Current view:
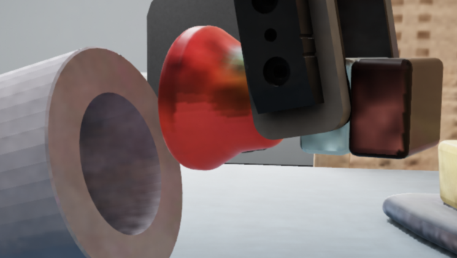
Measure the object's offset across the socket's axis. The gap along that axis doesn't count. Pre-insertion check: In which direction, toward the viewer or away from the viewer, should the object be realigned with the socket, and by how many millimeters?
Toward the viewer, 11 mm
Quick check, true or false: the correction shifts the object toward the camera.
True
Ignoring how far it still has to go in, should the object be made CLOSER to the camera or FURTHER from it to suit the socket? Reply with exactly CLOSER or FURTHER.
CLOSER
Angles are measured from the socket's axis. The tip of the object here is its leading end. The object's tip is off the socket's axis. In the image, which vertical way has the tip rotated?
Up
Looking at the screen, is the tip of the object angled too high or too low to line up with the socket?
Too high
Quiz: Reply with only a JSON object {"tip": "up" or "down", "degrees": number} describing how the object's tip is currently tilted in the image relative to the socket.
{"tip": "up", "degrees": 14}
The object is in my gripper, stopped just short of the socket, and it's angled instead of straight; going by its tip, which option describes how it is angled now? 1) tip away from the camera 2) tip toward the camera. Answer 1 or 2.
1
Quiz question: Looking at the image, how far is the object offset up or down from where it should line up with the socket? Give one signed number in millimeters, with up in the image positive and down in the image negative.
+13 mm
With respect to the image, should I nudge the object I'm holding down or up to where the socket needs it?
down
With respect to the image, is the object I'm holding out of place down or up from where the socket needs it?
up
